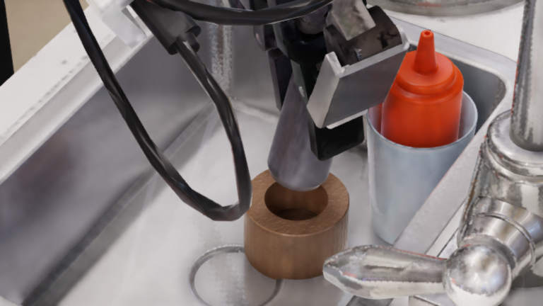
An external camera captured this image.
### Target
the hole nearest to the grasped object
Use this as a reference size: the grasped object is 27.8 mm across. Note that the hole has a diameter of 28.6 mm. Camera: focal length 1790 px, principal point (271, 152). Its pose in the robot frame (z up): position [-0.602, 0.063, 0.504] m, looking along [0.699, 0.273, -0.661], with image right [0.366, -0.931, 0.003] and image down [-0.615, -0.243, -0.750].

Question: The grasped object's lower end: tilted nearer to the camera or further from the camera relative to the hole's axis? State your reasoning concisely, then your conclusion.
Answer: Lower end at (295, 174)
20 mm back along its center line: (306, 138)
If it were straight, that would be at (296, 140)
The difference has a component of 2.3 px further from the camera
At about 1.51 px/mm, that's 2.3 / 1.51 = 1.5 mm
Its back end leans asin(1.5 / 20) = 4° that way, so its lower end points nearer to the camera
=> Nearer
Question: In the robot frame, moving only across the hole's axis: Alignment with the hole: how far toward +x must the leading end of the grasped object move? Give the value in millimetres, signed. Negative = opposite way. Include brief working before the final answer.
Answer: Move to the right ≈ 0.5 mm, along [0.35, -0.94, 0.00]
Move further from the camera ≈ -4.3 mm, along [0.94, 0.35, 0.00]
x: 0.5 × 0.35 + -4.3 × 0.94 = -3.9 mm
=> -3.9
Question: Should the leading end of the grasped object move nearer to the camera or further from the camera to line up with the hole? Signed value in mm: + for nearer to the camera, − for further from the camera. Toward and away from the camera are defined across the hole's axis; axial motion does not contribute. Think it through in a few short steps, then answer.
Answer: Lower end at (295, 174), hole at (296, 198)
Gap along the axis ≈ 10.6 mm
Pushed straight in, it lands at (295, 191)
Its miss has a component of 6.6 px further from the camera
Scale that way ≈ 1.53 px/mm
Offset = 6.6 / 1.53 = 4.3 mm
=> 4.3
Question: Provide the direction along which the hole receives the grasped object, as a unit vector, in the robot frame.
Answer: [0.00, 0.00, -1.00]
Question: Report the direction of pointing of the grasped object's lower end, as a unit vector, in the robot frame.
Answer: [-0.15, 0.18, -0.97]
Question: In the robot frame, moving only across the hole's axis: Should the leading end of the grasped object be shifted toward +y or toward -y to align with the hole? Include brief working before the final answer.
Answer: Move to the right ≈ 0.5 mm, along [0.35, -0.94, 0.00]
Move further from the camera ≈ -4.3 mm, along [0.94, 0.35, 0.00]
y: 0.5 × -0.94 + -4.3 × 0.35 = -2.0 mm
=> -y
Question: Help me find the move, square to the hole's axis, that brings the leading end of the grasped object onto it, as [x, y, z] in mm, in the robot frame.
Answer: [-3.9, -1.9, 0.0]
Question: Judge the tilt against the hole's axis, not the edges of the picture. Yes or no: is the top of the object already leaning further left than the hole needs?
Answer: no
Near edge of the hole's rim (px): (296, 220)
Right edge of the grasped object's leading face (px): (323, 179)
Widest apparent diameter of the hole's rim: 64 px
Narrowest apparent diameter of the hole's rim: 43 px
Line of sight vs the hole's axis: 47°
